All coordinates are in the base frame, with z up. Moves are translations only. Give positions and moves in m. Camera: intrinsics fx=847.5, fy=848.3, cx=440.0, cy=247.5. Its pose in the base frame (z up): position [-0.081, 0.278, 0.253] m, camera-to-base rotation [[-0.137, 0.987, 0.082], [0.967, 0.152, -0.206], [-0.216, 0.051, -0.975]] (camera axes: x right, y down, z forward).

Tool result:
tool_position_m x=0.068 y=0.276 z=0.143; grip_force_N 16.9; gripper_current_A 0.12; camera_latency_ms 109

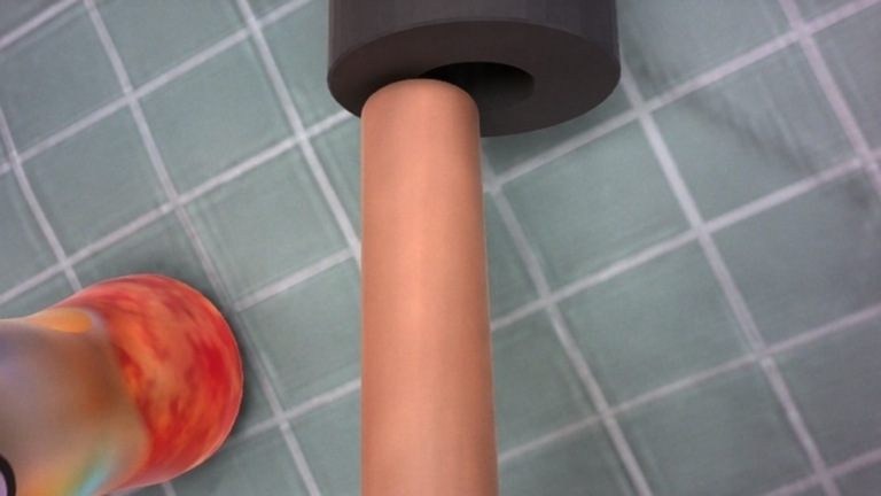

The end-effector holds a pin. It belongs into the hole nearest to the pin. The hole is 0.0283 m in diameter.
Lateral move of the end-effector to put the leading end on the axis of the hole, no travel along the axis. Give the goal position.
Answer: x=0.066 y=0.288 z=0.142
